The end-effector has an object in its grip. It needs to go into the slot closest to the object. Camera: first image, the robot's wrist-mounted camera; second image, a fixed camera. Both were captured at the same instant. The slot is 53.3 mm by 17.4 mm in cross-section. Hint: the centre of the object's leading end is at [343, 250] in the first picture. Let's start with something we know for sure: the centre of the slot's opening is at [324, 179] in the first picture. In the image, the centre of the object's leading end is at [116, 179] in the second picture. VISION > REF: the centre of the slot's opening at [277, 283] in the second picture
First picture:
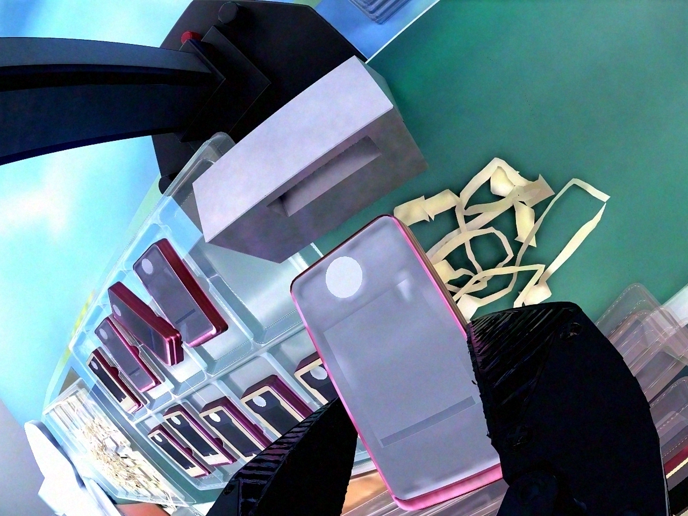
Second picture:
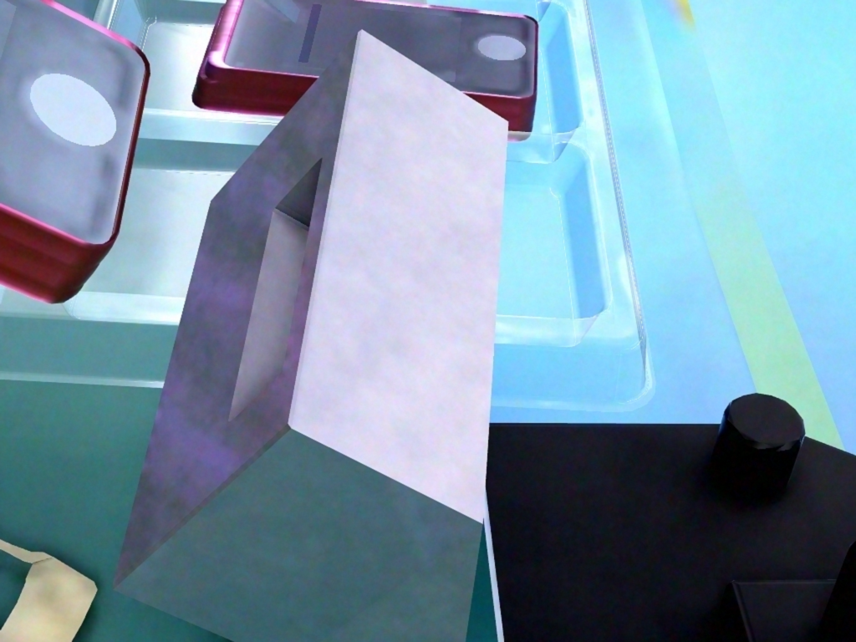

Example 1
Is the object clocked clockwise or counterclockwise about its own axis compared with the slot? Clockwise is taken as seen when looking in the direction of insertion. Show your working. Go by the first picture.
Across its leading end, its midline runs from [299, 283] to [392, 215]
Matched to the slot, that would run from [298, 282] to [393, 215]
So it's rolled about 2° counterclockwise
So: Counterclockwise
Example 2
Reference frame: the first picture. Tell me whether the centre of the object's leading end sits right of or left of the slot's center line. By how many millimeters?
5.2 mm left
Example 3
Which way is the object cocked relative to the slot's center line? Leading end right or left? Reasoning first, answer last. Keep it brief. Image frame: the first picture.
Leading end at [343, 250]
50 mm back along its center line: [404, 363]
If it were straight, that would be at [396, 367]
The difference has a component of 9.1 px right
At about 2.76 px/mm, that's 9.1 / 2.76 = 3.3 mm
Its back end leans asin(3.3 / 50) = 4° that way, so its leading end points left
So: Left
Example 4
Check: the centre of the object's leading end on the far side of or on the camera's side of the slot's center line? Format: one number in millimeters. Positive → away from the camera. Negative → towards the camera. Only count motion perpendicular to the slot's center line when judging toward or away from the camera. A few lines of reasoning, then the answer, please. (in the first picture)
The first picture: leading end at [343, 250], slot at [324, 179]
The second picture: leading end at [116, 179], slot at [277, 283]
Let g be the gap along the axis, d the offset away from the first picture's camera, and s the offset to the right in the first picture
s ≈ -5.2 mm
In the first picture it looks 28.9 mm out along the axis: 0.83 g + 0.56 d + 0.01 s = 28.9
In the second picture it looks -2.6 mm across the axis (down is positive): 0.48 d + 0.88 s = -2.6
Solving: g = 32.1 mm, d = 4.1 mm
So: +4.1
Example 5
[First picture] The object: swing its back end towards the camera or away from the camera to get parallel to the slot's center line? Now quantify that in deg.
0°
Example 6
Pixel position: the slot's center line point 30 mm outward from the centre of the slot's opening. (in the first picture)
[351, 236]
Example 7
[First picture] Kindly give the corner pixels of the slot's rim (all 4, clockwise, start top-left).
[265, 206], [367, 134], [383, 153], [287, 217]
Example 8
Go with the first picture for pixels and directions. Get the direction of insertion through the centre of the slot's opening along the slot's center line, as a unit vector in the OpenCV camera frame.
[-0.38, -0.85, 0.36]
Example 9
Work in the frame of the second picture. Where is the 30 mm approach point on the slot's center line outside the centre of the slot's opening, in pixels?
[126, 202]
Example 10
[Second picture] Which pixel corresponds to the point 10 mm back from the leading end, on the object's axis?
[62, 153]
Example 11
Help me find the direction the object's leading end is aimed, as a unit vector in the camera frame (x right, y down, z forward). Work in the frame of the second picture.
[0.82, 0.39, 0.42]
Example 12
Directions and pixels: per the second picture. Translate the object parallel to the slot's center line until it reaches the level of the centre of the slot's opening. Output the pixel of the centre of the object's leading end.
[275, 266]
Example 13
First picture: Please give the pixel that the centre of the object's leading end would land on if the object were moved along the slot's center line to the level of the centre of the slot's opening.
[315, 188]
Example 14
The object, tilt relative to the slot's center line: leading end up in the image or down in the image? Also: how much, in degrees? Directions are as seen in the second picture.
3° up
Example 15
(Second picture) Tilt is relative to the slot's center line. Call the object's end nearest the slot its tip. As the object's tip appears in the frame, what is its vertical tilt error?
Tip tilted up
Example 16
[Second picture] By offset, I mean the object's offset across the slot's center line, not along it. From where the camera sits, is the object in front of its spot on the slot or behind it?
behind
